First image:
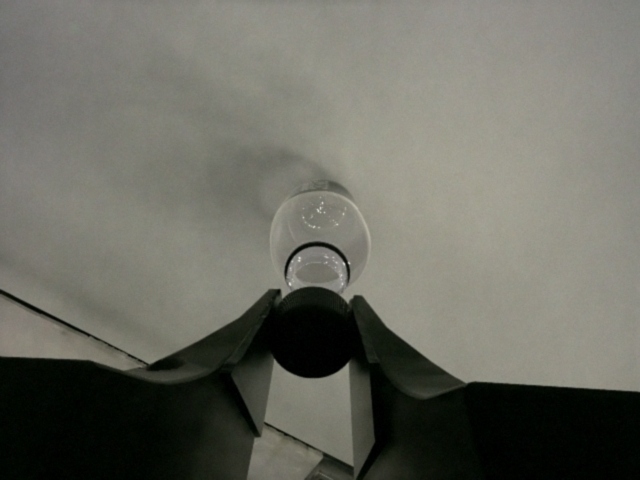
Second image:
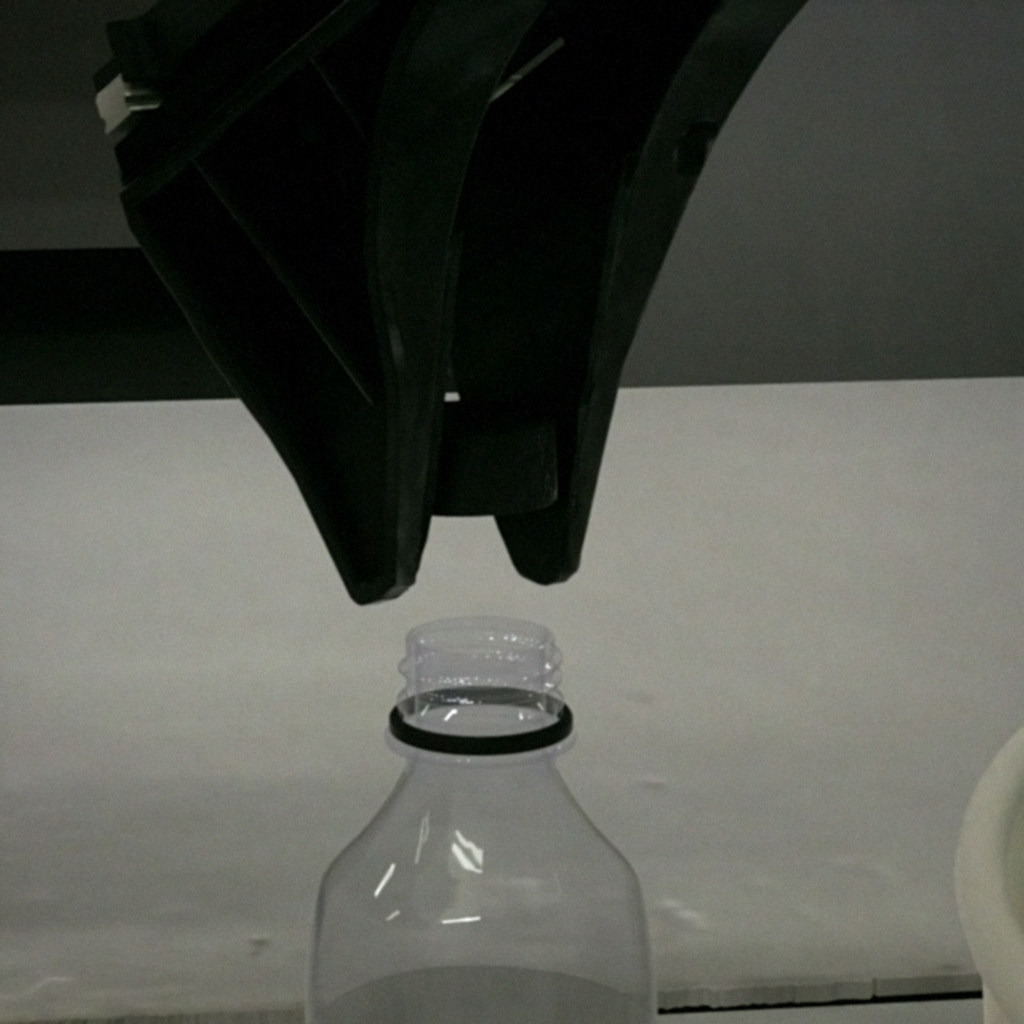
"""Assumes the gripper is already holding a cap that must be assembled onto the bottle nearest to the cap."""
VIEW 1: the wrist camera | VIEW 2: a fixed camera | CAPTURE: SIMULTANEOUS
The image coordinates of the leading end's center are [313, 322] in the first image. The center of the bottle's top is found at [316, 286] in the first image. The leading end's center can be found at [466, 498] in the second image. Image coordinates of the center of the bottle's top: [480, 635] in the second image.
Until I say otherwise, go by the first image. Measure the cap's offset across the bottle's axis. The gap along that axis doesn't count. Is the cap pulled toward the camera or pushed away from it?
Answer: pushed
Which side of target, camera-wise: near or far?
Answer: Far.
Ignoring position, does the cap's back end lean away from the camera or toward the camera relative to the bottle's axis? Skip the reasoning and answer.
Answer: Away
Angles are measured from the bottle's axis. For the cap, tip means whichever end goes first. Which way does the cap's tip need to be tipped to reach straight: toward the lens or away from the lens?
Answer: Away from the lens, by 2°.
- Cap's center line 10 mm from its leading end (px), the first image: [312, 337]
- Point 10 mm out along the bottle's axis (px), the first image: [315, 297]
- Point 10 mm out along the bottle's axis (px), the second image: [479, 577]
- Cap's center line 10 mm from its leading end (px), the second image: [465, 439]
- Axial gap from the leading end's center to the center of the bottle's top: 23 mm
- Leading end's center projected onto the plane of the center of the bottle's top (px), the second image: [467, 630]
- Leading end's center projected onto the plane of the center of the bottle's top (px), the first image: [315, 295]
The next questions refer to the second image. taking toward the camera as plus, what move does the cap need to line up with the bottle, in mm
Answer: +3 mm
